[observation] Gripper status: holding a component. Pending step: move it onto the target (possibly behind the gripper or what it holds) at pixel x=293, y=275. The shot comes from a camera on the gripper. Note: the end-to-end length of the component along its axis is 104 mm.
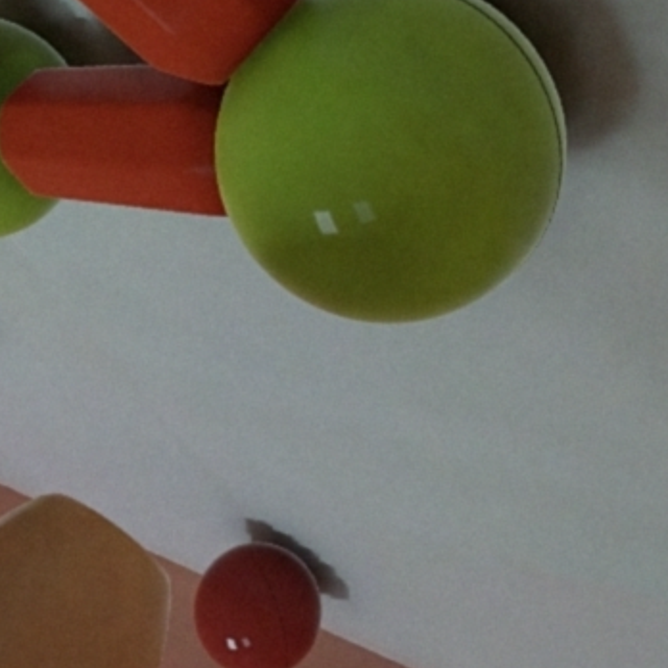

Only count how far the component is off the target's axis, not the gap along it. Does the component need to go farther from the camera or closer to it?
Closer to the camera, by 1.6 mm.
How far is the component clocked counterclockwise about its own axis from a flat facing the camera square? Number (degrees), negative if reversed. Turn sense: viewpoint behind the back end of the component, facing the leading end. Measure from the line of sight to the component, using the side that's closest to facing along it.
-13
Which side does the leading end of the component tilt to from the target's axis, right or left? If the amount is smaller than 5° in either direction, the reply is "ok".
ok
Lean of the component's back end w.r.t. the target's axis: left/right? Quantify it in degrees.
Right, 1°
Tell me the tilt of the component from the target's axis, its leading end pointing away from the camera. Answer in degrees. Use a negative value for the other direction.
1
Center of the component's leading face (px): [278, 300]
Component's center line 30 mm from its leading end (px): [85, 574]
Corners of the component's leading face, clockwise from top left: [160, 255], [239, 197], [416, 353], [311, 385]
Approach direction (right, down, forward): [0.57, -0.69, 0.45]
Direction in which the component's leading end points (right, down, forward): [0.54, -0.69, 0.48]
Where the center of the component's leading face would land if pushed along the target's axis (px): [292, 283]
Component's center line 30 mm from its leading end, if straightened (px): [77, 570]
